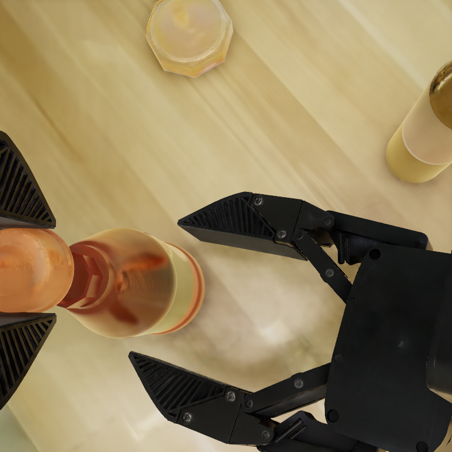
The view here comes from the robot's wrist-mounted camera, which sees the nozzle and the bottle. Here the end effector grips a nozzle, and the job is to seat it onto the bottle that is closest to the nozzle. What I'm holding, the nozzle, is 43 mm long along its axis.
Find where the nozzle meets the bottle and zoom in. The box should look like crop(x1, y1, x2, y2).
crop(0, 230, 150, 380)
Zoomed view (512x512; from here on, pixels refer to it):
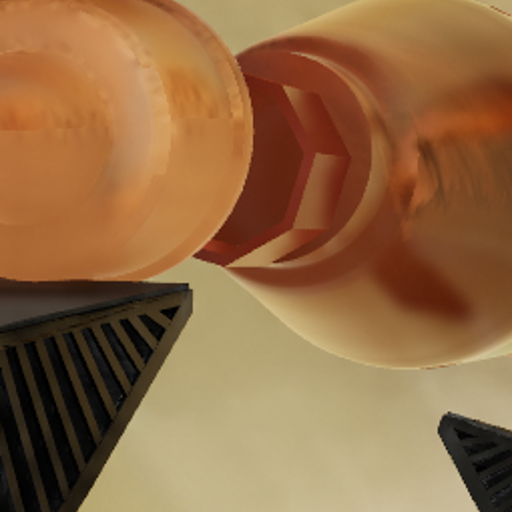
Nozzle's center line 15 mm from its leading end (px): (42, 135)
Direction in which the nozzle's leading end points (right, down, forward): [0.12, 0.07, 0.99]
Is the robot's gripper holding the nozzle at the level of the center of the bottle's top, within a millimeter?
No
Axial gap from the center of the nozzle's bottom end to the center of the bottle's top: 29 mm
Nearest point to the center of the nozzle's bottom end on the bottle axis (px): (113, 152)
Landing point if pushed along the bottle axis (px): (216, 149)
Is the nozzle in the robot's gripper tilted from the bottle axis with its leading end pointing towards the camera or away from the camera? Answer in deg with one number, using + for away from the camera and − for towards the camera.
-1
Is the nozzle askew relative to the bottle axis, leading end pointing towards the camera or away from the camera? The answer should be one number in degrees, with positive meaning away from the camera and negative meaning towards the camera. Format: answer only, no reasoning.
-1
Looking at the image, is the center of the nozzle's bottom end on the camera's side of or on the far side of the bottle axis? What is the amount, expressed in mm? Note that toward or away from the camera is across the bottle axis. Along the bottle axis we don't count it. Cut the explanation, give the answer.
0 mm
